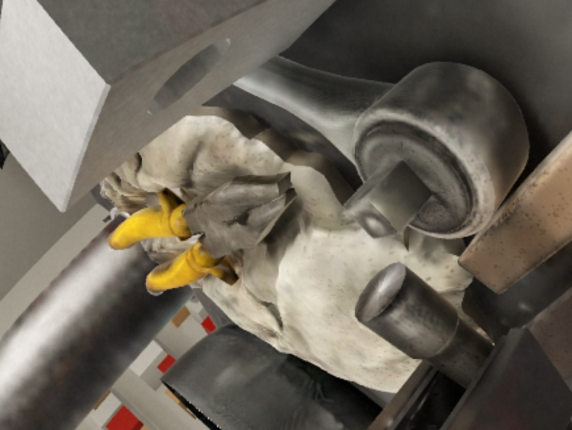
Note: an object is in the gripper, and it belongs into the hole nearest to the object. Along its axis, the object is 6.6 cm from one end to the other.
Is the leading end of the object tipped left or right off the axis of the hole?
Left
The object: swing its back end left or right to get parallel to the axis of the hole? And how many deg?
Left, 10°
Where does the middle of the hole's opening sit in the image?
(188, 77)
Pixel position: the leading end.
(378, 291)
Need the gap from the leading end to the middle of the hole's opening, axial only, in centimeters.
4.96 cm
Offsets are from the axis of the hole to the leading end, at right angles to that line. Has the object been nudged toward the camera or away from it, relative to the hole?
Toward it
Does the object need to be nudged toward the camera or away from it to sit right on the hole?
Away from it
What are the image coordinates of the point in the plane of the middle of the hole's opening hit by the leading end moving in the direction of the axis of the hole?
(185, 74)
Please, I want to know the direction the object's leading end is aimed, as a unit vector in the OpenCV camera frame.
[-0.74, -0.57, -0.35]
